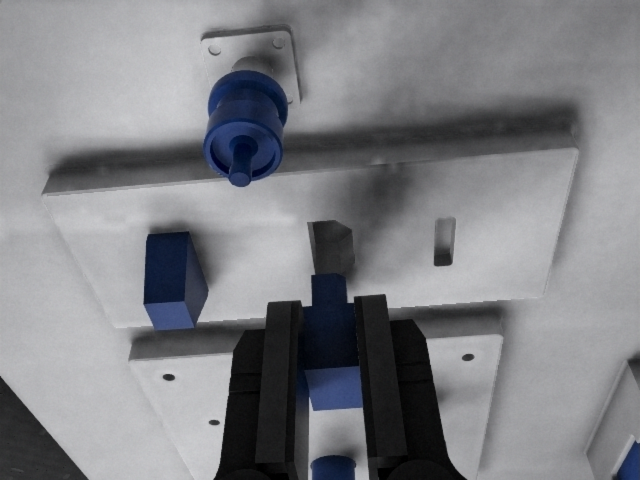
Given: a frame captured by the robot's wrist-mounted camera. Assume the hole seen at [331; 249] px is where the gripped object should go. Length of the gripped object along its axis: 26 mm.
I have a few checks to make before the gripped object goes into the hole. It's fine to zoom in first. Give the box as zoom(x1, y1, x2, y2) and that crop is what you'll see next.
zoom(180, 140, 470, 430)
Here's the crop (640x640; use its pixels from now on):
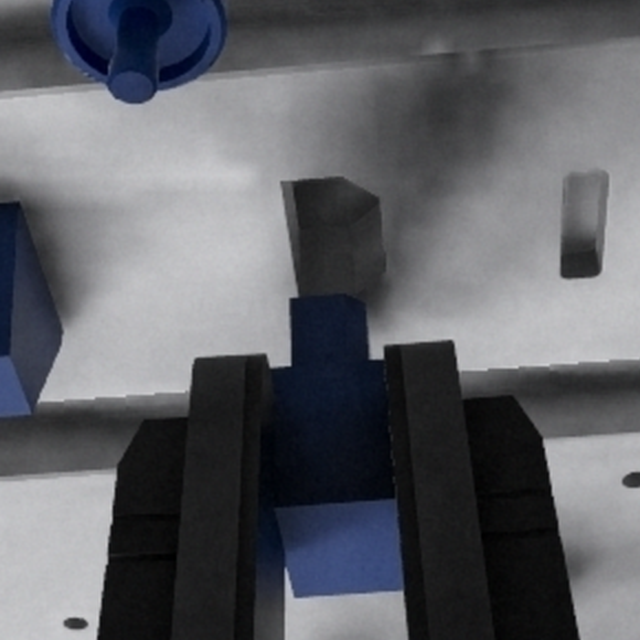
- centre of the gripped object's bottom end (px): (333, 337)
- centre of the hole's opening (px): (334, 241)
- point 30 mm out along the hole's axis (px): (343, 472)
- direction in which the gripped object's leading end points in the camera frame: [-0.03, -0.78, 0.63]
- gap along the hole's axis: 4.9 mm
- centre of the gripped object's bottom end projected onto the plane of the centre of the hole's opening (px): (332, 304)

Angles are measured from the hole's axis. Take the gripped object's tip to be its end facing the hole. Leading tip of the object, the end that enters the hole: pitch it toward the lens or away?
Away

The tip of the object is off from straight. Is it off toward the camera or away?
toward

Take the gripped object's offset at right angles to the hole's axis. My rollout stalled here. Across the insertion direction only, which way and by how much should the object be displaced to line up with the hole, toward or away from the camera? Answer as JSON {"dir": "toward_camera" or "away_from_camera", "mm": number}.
{"dir": "toward_camera", "mm": 10.4}

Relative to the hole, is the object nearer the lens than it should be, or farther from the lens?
Farther
